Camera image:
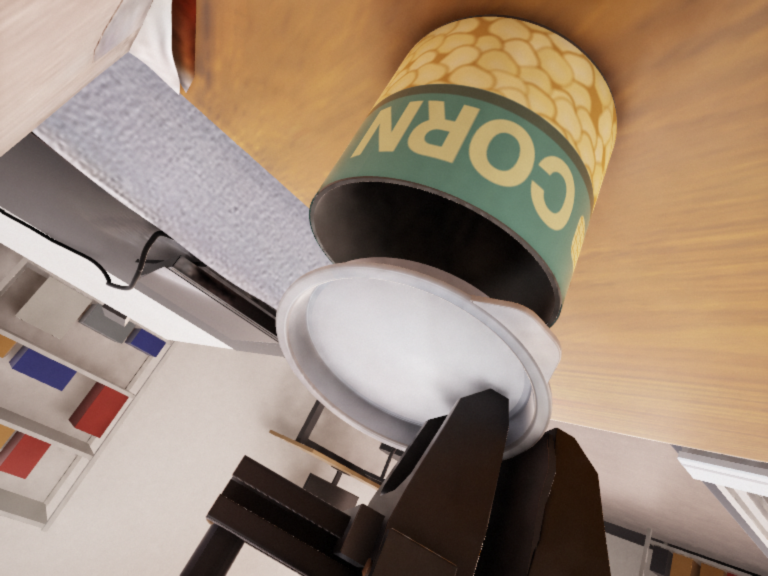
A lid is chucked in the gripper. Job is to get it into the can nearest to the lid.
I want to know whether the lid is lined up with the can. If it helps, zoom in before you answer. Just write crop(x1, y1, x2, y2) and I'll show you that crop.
crop(230, 130, 670, 570)
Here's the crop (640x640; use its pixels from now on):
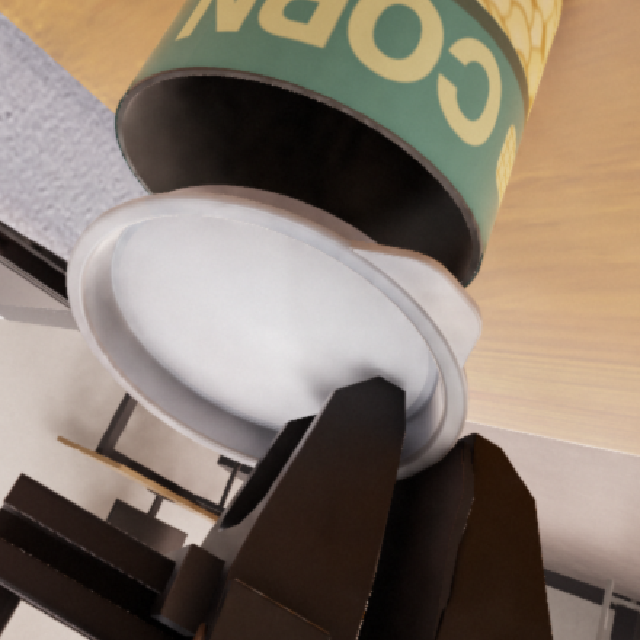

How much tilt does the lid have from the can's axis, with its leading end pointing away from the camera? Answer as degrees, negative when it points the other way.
+19

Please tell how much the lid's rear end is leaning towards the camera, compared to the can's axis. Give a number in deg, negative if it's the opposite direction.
+19

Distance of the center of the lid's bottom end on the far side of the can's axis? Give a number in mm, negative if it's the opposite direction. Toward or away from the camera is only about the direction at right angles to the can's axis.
+8.0

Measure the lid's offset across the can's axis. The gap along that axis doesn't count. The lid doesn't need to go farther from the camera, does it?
No, it doesn't.

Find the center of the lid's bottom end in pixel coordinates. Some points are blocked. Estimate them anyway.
[265, 325]

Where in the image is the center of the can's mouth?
[284, 208]

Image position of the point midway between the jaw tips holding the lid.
[408, 426]

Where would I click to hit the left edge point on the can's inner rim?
[121, 133]

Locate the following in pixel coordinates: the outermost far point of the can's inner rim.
[258, 270]

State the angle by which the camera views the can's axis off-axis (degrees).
63°

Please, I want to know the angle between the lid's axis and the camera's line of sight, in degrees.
53°

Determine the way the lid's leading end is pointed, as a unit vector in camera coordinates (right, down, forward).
[0.38, -0.63, 0.67]

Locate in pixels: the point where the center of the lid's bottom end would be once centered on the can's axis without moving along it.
[241, 297]

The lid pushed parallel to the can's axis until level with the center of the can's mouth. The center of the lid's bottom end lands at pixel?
[304, 240]

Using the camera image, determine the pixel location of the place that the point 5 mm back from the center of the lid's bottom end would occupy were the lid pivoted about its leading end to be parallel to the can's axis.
[253, 351]

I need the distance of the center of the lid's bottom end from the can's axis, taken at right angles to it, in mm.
9.7 mm
